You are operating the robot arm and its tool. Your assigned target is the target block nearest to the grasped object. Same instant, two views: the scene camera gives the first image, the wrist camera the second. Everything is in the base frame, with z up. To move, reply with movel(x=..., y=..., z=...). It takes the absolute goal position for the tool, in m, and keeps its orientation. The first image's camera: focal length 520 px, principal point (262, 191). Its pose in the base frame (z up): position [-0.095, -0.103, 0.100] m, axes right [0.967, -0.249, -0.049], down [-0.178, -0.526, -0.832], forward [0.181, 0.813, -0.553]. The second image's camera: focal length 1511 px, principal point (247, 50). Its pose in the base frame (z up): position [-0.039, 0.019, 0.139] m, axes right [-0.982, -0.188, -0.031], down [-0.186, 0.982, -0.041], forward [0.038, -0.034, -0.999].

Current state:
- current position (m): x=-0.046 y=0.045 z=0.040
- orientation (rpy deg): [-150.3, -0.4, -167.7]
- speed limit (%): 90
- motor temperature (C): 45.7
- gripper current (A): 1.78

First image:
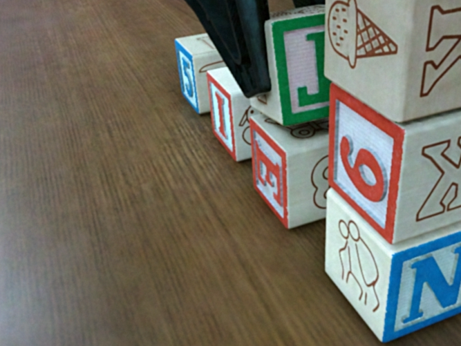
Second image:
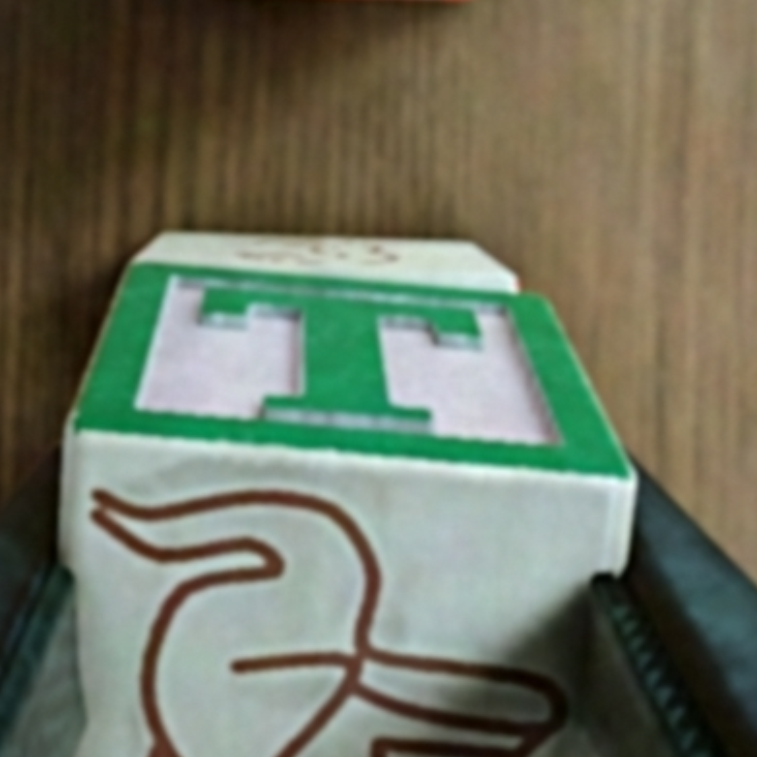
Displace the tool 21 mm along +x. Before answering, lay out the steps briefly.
Now at x=-0.046 y=0.045 z=0.040
Move by x=0.021 y=0.000 z=0.000
x: -0.046 + 0.021 = -0.025
y: 0.045 + 0.000 = 0.045
z: 0.040 + 0.000 = 0.040
Final answer: movel(x=-0.025, y=0.045, z=0.040)

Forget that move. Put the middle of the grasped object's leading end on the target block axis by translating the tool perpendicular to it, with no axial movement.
movel(x=-0.046, y=0.046, z=0.040)
